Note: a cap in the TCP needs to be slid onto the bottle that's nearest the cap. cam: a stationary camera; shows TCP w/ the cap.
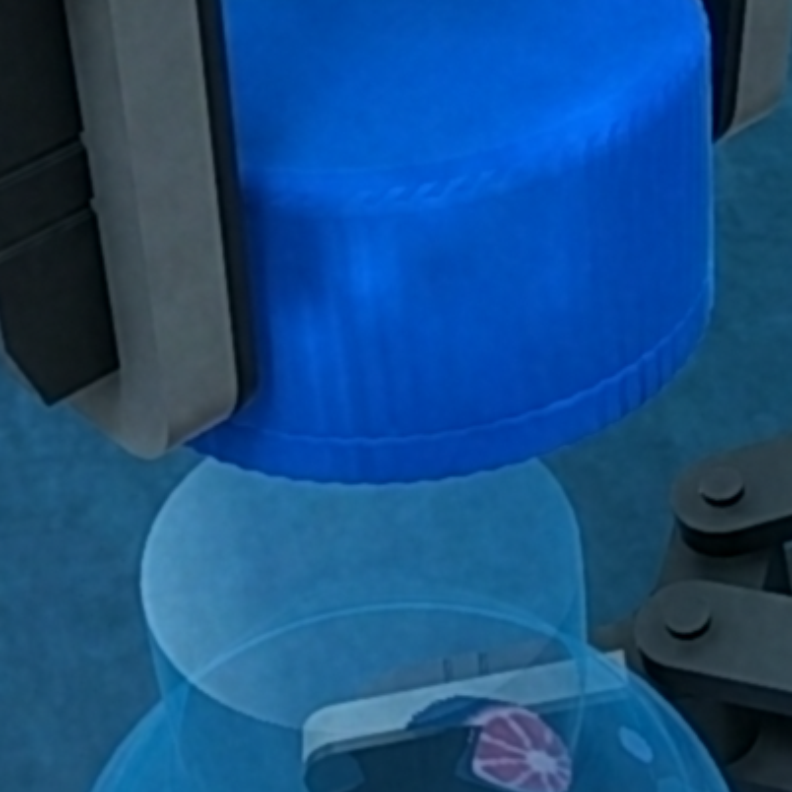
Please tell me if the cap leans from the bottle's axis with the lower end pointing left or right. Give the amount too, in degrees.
1.0 deg right

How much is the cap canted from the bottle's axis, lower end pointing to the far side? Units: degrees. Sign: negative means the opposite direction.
-10.1

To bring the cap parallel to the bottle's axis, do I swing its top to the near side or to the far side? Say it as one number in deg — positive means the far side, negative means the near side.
-10.1
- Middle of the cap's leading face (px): (407, 306)
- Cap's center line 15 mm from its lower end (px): (385, 103)
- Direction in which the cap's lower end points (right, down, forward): [0.11, 0.77, 0.63]
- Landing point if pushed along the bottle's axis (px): (426, 547)
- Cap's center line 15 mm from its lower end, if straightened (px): (392, 125)
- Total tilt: 10.1 deg
